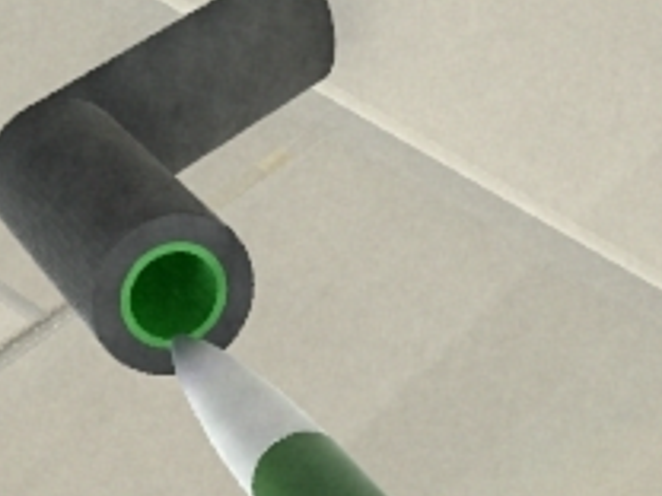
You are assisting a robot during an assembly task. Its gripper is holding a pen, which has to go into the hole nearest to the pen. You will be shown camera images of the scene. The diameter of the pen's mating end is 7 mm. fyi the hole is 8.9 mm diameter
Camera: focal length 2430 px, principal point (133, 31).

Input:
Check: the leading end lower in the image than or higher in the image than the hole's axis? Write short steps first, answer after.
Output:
Leading end at (176, 339), hole at (174, 295)
Gap along the axis ≈ 2.6 mm
Pushed straight in, it lands at (167, 329)
Its miss has a component of 33.6 px down in the image
Scale that way ≈ 9.75 px/mm
Offset = 33.6 / 9.75 = 3.4 mm
=> Lower
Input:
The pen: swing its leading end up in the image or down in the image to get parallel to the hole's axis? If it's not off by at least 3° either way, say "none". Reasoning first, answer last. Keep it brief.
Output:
Leading end at (176, 339)
30 mm back along its center line: (291, 469)
If it were straight, that would be at (293, 470)
The difference has a component of 1.4 px up in the image
At about 10.97 px/mm, that's 1.4 / 10.97 = 0.1 mm
Its rear end leans asin(0.1 / 30) = 0° that way
=> none
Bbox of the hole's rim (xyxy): [129, 251, 217, 339]
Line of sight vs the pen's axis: 29°
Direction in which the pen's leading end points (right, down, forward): [-0.30, -0.24, 0.92]
